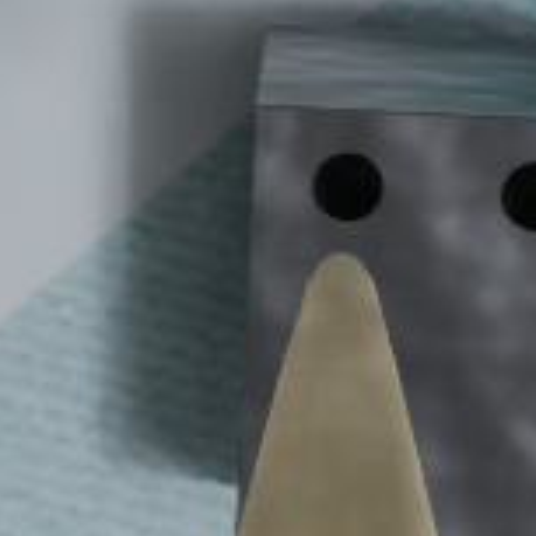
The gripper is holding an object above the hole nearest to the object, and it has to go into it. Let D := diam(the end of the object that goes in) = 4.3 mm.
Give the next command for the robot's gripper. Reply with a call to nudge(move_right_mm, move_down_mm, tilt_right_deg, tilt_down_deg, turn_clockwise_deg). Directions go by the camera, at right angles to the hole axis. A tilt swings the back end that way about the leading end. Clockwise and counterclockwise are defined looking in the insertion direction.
nudge(0.2, 1.5, 0, 12, 0)

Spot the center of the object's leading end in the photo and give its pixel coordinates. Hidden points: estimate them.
[340, 276]

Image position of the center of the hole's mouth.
[347, 187]

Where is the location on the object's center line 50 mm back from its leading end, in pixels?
[340, 311]

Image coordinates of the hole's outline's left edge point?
[312, 186]

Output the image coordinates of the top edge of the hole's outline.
[348, 152]

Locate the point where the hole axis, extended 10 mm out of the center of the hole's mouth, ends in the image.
[346, 217]

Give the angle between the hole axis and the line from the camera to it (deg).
13.6°

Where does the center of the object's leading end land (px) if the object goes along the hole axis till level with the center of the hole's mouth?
[345, 168]
